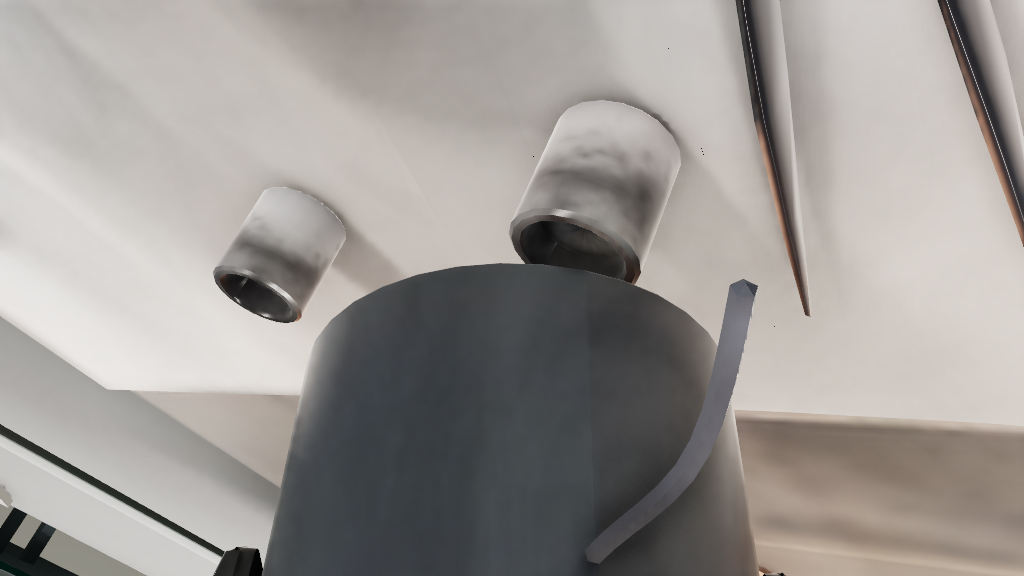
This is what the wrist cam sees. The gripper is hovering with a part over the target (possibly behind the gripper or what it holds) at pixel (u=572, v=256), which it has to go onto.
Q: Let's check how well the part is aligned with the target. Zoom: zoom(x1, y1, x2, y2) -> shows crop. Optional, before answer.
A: zoom(370, 26, 920, 576)
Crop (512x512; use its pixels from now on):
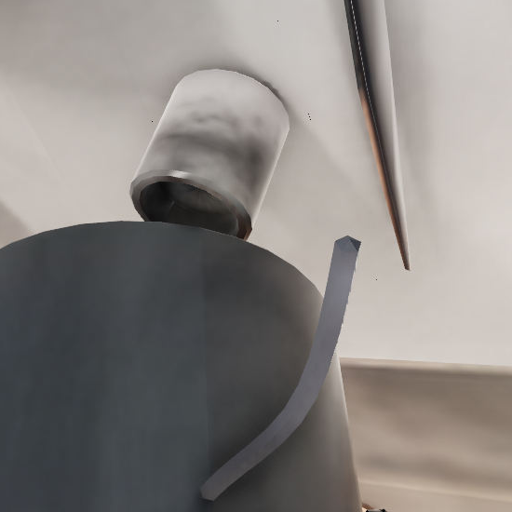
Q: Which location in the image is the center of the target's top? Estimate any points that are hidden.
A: (188, 214)
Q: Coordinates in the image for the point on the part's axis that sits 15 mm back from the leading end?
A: (133, 444)
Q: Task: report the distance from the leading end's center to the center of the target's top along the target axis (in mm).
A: 17.1
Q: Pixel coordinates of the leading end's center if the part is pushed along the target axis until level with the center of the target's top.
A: (178, 239)
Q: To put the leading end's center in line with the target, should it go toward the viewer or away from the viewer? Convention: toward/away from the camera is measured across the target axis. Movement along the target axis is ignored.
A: Toward
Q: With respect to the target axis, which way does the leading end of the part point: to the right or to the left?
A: Left
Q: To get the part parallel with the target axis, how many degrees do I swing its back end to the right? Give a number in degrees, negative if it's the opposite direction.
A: -18
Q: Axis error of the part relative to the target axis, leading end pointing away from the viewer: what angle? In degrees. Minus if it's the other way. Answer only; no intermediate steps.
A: +11
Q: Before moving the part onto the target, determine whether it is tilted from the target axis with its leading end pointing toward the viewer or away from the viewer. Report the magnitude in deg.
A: 11 degrees away
